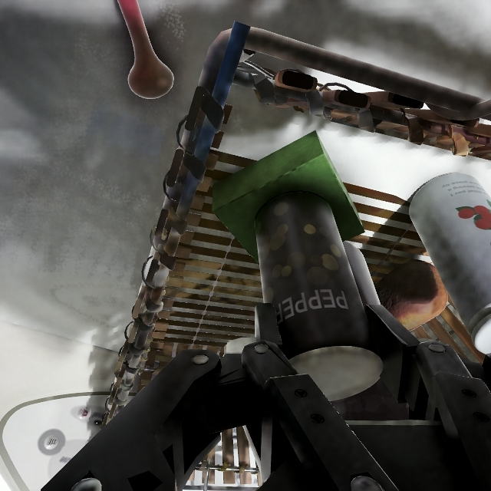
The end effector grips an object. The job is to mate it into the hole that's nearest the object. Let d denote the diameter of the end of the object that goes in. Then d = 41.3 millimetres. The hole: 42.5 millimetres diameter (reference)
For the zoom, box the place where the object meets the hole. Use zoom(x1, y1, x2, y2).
zoom(140, 160, 420, 440)
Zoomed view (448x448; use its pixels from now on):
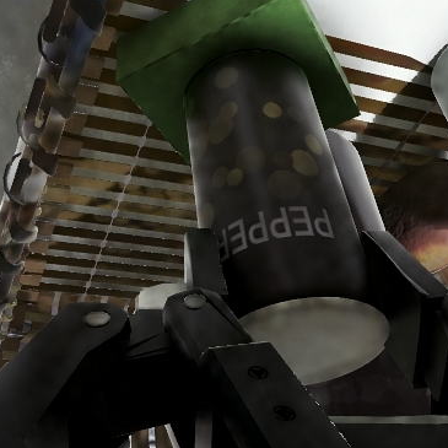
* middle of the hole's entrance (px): [245, 98]
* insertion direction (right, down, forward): [-0.05, -0.70, 0.72]
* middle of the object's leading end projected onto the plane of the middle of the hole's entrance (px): [245, 94]
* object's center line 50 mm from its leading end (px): [273, 214]
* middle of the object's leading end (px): [245, 96]
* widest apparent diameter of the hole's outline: 127 px
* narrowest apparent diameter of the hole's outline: 92 px
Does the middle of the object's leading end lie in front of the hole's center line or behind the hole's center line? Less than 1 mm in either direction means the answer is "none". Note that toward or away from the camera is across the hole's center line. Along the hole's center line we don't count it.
in front
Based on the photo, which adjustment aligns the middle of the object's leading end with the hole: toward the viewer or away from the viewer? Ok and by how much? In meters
away, 0.0020 m
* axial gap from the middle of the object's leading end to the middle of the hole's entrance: 0.0009 m
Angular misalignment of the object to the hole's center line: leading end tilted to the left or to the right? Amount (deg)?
left, 1°
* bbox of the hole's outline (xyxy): [183, 48, 308, 142]
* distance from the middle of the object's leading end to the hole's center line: 0.0020 m
